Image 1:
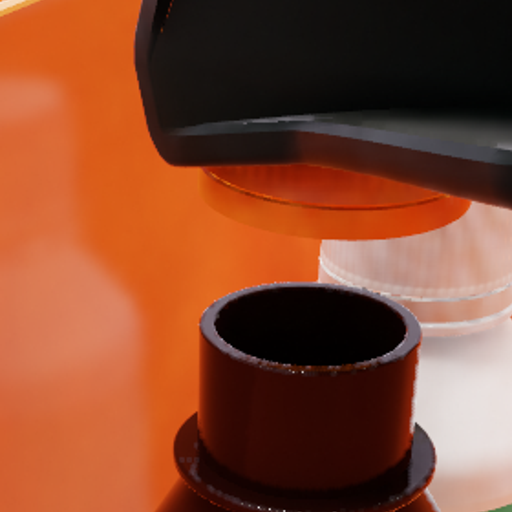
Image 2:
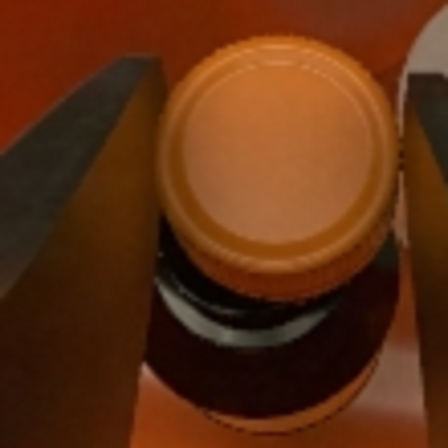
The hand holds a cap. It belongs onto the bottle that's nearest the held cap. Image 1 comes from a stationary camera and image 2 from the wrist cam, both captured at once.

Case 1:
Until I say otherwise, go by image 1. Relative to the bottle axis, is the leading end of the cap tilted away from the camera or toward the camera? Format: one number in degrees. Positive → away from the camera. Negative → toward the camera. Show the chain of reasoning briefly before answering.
If it were straight, the cap would be seen about 71° from end-on
It's seen about 70° from end-on
Its tail end leans 71 - 70 = 1° toward the camera, so its leading end points away from the camera
=> 1
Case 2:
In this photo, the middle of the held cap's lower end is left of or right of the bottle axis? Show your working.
Leading end at (334, 190), bottle at (310, 323)
Gap along the axis ≈ 13.1 mm
Pushed straight on, it lands at (327, 303)
Its miss has a component of 16.5 px right
Scale that way ≈ 9.19 px/mm
Offset = 16.5 / 9.19 = 1.8 mm
=> Right
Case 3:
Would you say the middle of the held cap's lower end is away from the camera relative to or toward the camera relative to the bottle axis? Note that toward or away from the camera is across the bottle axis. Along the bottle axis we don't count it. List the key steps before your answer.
Image 1: leading end at (334, 190), bottle at (310, 323)
Image 2: leading end at (282, 182), bottle at (246, 227)
Let g be the gap along the axis, d the offset away from image 1's camera, and s the offset to the right in image 1
s ≈ 1.8 mm
In image 1 it looks 14.3 mm out along the axis: 0.91 g + 0.41 d = 14.3
In image 2 it looks 5.8 mm across the axis (right is positive): 0.86 d + 0.5 s = 5.8
Solving: g = 13.1 mm, d = 5.7 mm
=> Away
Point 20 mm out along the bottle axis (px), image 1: (319, 143)
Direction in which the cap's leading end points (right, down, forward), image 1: [-0.03, 0.88, 0.48]
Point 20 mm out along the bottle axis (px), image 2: (236, 193)
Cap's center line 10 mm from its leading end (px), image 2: (279, 163)
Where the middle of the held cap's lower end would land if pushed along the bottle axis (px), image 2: (285, 205)
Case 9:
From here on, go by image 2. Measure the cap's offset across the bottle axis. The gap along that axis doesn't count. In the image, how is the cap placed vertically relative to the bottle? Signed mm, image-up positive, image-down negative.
+3.0 mm
